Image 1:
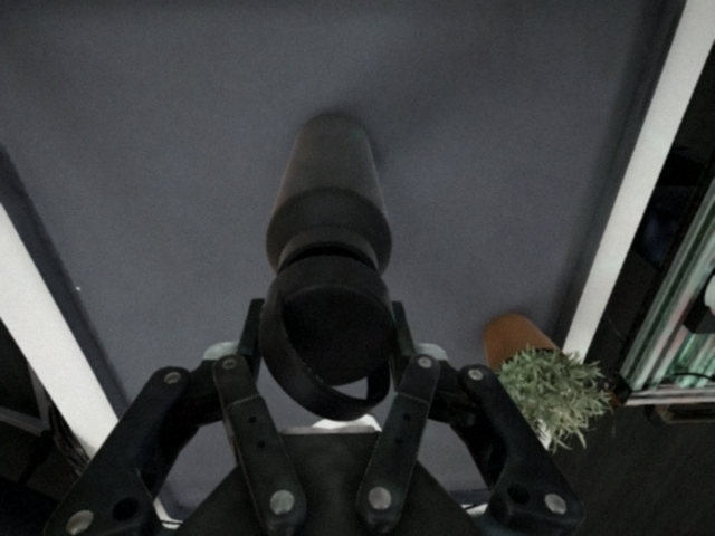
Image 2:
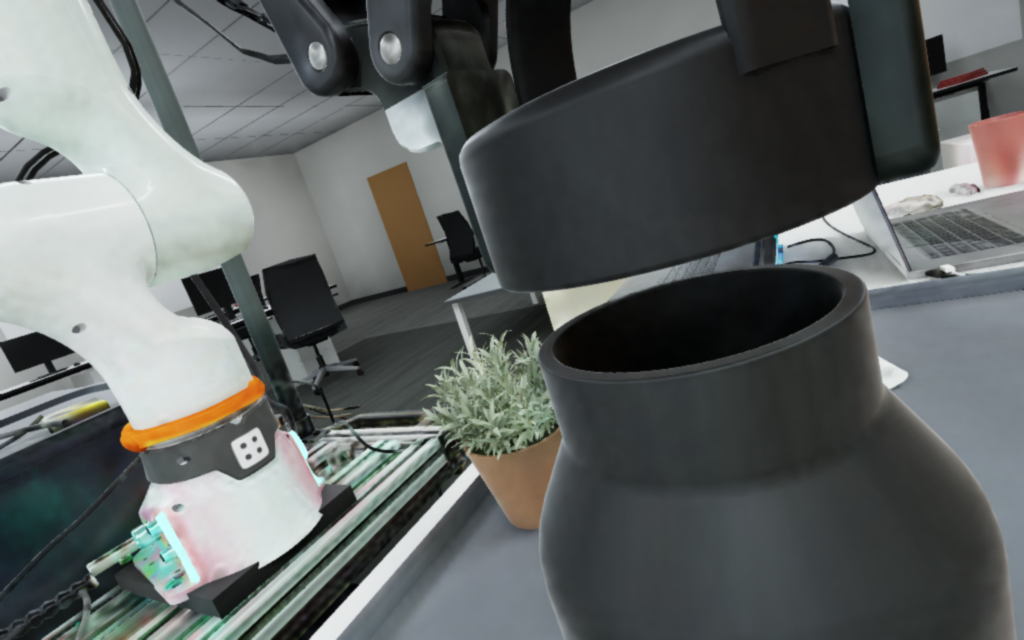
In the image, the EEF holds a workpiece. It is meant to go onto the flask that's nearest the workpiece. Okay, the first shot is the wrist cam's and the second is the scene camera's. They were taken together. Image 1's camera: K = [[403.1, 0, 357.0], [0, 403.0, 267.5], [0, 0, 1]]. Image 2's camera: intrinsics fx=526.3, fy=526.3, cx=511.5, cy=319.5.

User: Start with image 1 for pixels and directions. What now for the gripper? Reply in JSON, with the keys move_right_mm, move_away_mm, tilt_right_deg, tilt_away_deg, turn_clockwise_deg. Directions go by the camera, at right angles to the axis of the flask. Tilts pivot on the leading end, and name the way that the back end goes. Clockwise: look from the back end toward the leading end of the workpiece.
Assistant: {"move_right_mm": -0.4, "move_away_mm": -3.5, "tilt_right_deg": -1, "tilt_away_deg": 0, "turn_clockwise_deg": 0}
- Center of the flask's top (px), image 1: [328, 286]
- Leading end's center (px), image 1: [328, 307]
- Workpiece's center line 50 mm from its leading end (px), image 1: [328, 391]
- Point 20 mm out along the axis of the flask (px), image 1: [327, 311]
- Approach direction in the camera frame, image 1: [-0.05, -0.54, 0.84]
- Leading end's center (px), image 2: [668, 233]
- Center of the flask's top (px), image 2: [683, 312]
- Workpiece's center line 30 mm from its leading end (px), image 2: [621, 50]
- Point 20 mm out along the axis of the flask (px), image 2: [655, 197]
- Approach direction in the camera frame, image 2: [0.30, 0.93, 0.22]
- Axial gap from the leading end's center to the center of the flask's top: 13.3 mm
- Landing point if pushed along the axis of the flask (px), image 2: [686, 306]
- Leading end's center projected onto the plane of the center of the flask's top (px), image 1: [328, 291]
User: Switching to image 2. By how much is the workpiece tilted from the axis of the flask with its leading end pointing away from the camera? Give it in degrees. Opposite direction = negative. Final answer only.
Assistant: 0
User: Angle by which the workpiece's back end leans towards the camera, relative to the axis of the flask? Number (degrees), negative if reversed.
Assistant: 0
